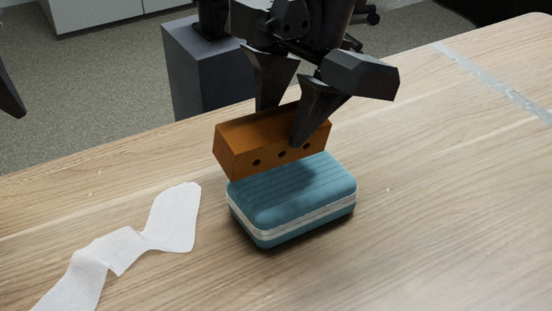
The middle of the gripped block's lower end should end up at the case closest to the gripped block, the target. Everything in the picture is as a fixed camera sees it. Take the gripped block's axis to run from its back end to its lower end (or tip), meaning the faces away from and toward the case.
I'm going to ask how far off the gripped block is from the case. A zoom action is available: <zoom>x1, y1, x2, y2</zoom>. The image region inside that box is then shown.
<zoom>140, 50, 390, 300</zoom>
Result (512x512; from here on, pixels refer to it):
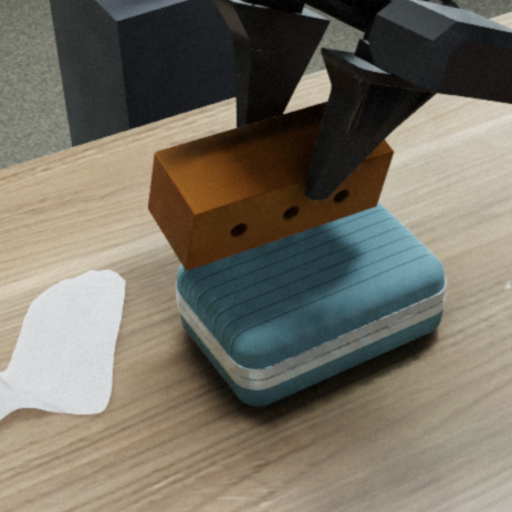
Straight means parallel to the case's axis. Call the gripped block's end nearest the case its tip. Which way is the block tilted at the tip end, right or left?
Left
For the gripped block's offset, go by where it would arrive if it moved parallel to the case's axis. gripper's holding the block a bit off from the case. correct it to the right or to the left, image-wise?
to the right
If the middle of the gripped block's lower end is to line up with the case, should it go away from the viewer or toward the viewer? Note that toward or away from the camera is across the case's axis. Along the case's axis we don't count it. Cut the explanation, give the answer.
Toward
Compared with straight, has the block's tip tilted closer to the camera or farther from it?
Farther from the camera.
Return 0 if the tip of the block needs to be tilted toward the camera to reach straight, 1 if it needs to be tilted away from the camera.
0
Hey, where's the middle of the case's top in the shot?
(310, 262)
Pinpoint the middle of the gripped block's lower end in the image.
(264, 207)
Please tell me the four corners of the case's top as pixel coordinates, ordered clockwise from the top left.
(179, 260), (364, 190), (442, 264), (247, 345)
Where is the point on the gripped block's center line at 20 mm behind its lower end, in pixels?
(270, 179)
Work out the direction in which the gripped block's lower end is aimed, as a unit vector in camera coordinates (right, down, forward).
[-0.15, 0.65, 0.75]
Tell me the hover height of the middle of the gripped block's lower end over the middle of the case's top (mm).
28.6
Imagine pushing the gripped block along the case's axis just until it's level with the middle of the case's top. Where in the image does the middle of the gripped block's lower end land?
(266, 254)
